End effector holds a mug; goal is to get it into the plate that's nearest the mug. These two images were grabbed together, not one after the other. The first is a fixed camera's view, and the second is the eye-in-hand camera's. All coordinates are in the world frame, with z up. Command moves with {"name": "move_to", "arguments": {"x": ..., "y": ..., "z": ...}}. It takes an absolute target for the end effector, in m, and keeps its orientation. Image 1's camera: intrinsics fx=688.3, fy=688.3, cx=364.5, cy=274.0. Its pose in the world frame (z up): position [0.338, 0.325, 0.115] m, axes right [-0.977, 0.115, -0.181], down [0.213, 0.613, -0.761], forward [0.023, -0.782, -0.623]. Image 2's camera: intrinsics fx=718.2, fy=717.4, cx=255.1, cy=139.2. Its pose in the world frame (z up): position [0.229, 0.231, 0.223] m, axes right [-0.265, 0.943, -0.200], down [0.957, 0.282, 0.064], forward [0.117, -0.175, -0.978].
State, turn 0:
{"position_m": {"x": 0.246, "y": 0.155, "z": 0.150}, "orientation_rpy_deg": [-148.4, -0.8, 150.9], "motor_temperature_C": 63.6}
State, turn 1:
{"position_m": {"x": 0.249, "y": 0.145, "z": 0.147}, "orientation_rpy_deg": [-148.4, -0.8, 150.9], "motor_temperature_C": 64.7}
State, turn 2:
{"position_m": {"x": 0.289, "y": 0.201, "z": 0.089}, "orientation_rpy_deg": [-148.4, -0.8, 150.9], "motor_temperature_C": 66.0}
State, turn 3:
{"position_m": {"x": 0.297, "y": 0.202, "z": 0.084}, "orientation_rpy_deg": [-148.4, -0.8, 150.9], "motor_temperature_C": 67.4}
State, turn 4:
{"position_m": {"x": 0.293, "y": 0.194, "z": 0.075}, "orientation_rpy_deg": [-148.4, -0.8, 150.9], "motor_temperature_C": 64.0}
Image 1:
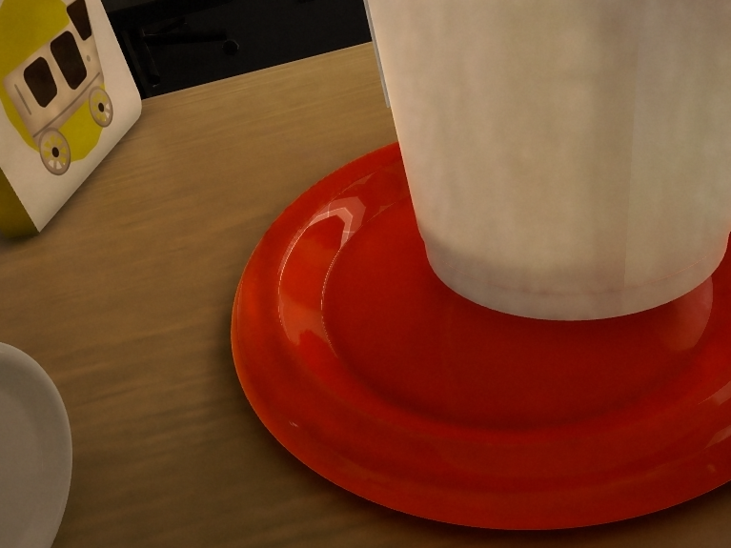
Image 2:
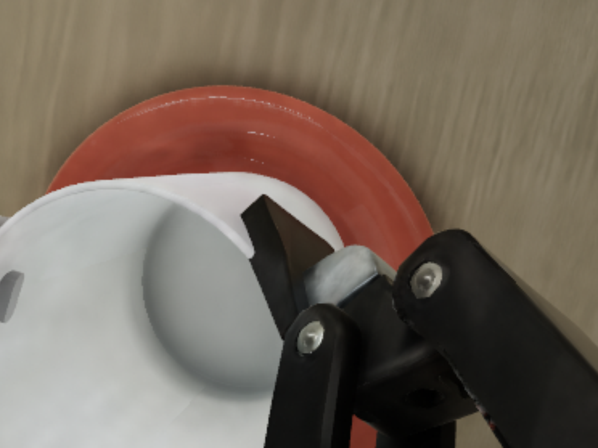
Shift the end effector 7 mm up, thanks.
{"name": "move_to", "arguments": {"x": 0.293, "y": 0.194, "z": 0.082}}
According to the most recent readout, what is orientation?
[-148.4, -0.8, 150.9]
